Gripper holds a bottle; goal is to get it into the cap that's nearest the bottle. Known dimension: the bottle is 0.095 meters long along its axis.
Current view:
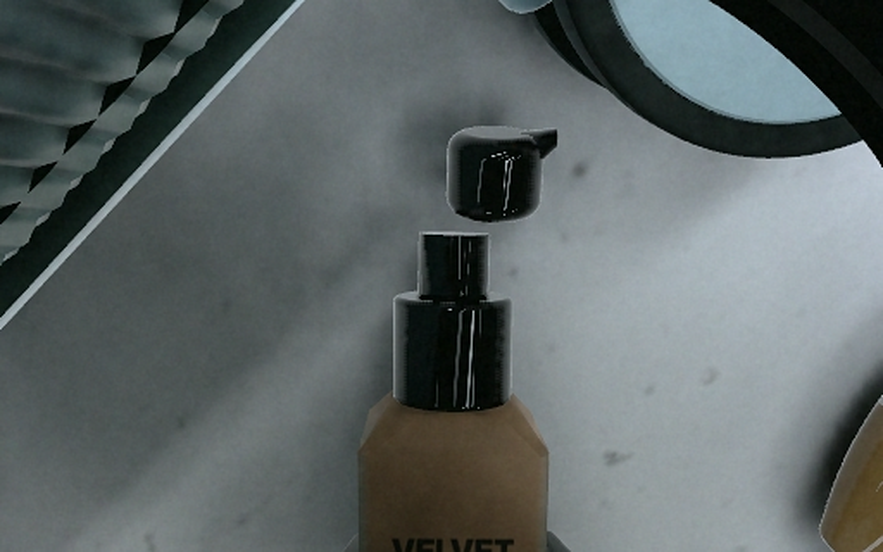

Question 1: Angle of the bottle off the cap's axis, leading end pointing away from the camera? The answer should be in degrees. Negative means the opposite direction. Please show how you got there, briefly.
Leading end at [454, 233]
50 mm back along its center line: [451, 536]
If it were straight, that would be at [446, 498]
The difference has a component of 45.7 px closer to the camera
At about 3.56 px/mm, that's 45.7 / 3.56 = 12.8 mm
Its tail end leans asin(12.8 / 50) = 15° that way, so its leading end points farther from the camera
Final answer: 15

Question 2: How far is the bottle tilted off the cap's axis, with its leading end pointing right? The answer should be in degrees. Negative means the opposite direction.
-1

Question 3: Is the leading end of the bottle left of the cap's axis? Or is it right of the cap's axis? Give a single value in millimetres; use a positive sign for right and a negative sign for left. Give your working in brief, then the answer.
Leading end at [454, 233], cap at [492, 212]
Gap along the axis ≈ 3.2 mm
Pushed straight in, it lands at [455, 213]
Its miss has a component of 37.4 px left
Scale that way ≈ 6.31 px/mm
Offset = 37.4 / 6.31 = 5.9 mm
Final answer: -5.9

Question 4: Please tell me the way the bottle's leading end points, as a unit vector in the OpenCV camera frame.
[0.01, -1.00, -0.10]
